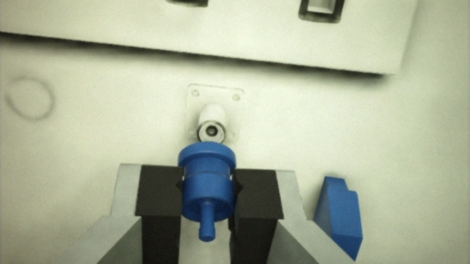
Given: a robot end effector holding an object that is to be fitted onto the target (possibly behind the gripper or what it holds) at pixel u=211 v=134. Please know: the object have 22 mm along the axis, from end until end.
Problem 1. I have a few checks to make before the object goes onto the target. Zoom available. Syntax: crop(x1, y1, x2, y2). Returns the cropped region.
crop(120, 44, 340, 264)
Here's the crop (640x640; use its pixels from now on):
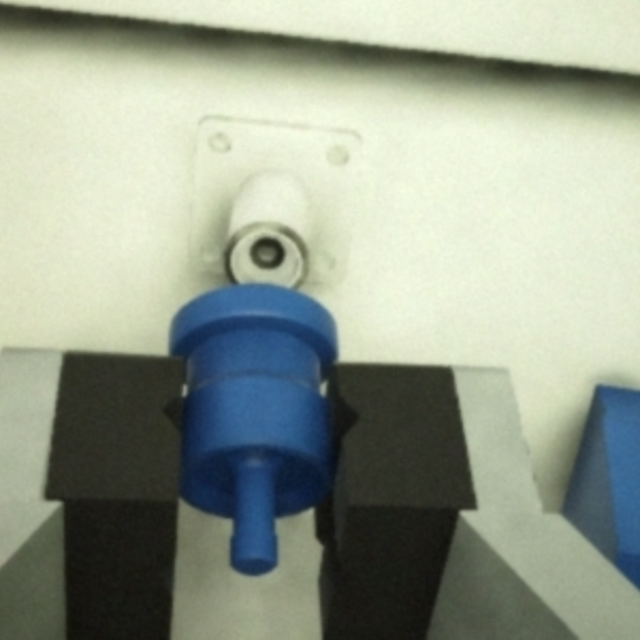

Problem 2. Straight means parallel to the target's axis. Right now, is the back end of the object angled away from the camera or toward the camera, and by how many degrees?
Away from the camera, 27 degrees

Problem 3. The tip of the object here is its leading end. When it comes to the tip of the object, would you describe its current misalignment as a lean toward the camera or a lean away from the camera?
Toward

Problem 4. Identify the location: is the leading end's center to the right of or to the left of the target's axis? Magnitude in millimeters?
0 mm

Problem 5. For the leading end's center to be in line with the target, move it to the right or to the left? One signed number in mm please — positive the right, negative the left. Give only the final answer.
0

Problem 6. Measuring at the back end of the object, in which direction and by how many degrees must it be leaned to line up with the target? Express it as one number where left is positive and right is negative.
+6°

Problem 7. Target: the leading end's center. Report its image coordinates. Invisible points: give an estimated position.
(253, 330)

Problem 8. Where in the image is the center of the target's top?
(266, 263)

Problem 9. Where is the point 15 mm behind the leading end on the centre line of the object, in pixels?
(253, 482)

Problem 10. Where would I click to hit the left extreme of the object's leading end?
(168, 327)

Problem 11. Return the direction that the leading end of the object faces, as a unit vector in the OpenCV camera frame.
[-0.04, -0.79, 0.61]

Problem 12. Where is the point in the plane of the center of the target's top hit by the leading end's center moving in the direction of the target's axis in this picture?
(261, 263)

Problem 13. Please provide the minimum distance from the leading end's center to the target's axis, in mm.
0
